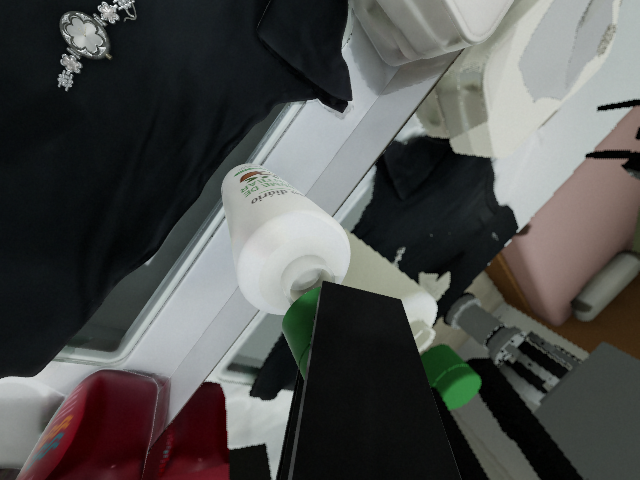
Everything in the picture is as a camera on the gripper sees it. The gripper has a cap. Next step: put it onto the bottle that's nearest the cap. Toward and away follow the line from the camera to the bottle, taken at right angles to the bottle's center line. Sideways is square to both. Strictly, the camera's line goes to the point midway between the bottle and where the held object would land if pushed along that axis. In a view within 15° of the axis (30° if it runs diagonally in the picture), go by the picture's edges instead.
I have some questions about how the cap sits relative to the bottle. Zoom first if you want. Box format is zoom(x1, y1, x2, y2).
zoom(250, 230, 370, 350)
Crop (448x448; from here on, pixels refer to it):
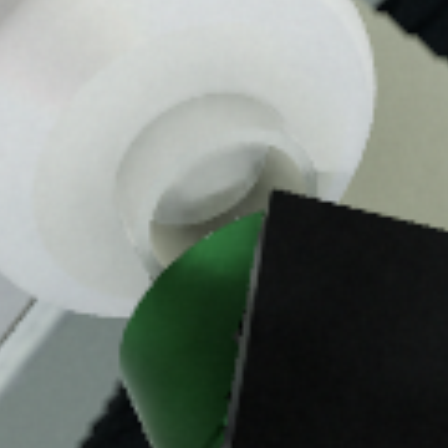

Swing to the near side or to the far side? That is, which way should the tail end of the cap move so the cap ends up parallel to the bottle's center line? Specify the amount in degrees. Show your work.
Leading end at [247, 309]
10 mm back along its center line: [289, 376]
If it were straight, that would be at [282, 372]
The difference has a component of 8.1 px to the far side
At about 5.84 px/mm, that's 8.1 / 5.84 = 1.4 mm
Its tail end leans asin(1.4 / 10) = 8° that way, so its leading end points to the near side
Answer: 8° to the near side

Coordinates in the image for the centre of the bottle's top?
[231, 215]

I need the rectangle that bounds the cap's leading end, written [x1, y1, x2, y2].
[117, 202, 360, 407]

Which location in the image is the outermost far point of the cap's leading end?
[283, 369]

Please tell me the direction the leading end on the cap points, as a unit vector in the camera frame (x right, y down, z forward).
[-0.47, -0.50, 0.73]

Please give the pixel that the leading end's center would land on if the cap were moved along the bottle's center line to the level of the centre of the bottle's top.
[205, 234]
